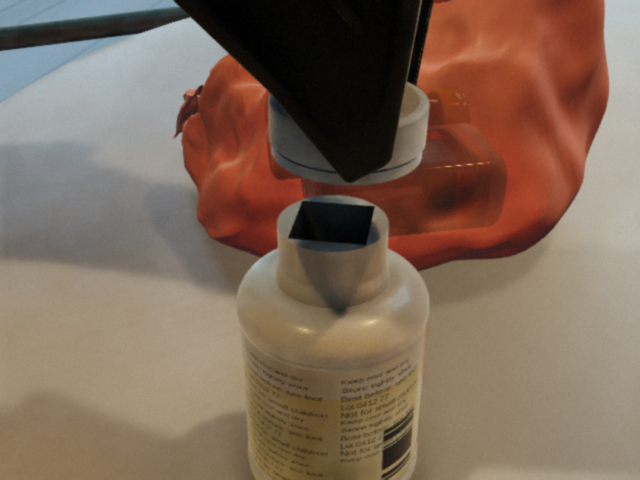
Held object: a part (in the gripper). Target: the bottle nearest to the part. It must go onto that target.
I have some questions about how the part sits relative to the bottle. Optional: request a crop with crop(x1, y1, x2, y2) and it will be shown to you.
crop(140, 60, 410, 330)
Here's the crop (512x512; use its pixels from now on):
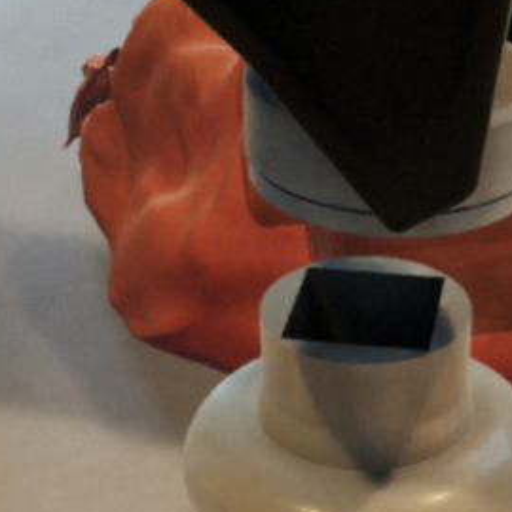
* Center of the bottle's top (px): (365, 306)
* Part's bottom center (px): (391, 170)
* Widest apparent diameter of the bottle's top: 211 px
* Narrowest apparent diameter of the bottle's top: 107 px
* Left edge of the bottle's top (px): (258, 306)
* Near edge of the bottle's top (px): (364, 365)
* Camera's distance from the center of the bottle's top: 21.3 cm
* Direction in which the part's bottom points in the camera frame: [-0.02, 0.85, 0.53]
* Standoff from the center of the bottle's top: 24.1 mm
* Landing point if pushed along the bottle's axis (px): (390, 325)
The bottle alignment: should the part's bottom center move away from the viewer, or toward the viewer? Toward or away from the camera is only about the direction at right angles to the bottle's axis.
Away
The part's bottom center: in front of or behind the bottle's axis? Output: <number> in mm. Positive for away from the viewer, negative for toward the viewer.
-5.1
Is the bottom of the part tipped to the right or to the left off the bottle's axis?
Left
